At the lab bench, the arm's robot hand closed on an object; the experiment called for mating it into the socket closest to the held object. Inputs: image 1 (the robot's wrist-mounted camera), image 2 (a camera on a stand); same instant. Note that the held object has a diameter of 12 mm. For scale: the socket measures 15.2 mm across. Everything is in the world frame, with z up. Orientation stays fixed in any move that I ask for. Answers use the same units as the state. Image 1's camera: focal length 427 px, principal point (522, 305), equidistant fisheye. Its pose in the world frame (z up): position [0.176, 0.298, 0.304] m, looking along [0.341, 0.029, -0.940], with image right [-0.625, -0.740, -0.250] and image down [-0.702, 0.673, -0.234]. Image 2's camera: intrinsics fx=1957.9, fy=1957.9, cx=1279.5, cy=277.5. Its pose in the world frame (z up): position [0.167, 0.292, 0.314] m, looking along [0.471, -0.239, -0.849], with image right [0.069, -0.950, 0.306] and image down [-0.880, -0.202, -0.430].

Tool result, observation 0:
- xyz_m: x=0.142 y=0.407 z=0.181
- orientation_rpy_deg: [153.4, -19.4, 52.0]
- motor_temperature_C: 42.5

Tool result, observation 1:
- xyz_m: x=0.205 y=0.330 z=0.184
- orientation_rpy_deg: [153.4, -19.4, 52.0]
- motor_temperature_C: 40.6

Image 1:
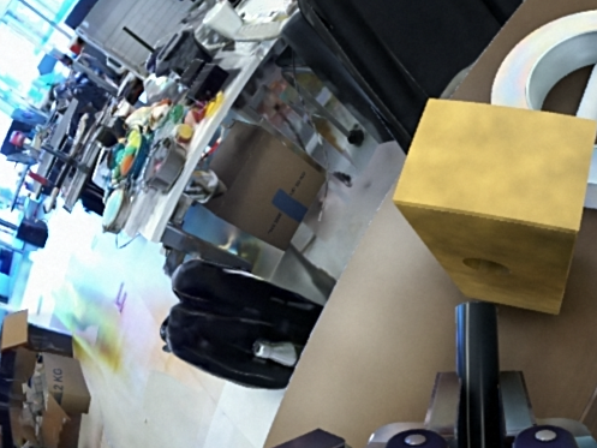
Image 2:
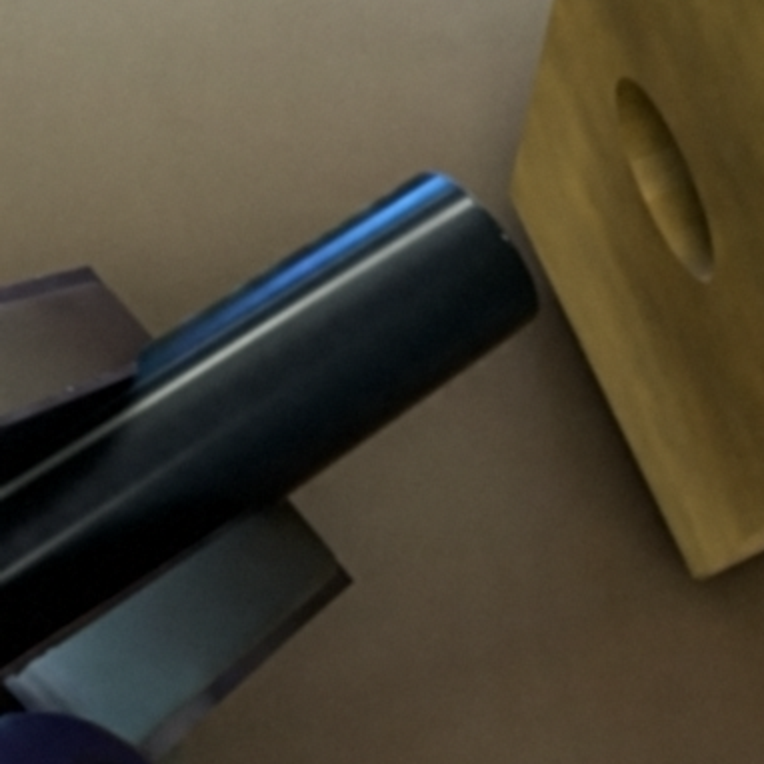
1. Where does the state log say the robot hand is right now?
x=0.205 y=0.330 z=0.184
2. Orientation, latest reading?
[153.4, -19.4, 52.0]
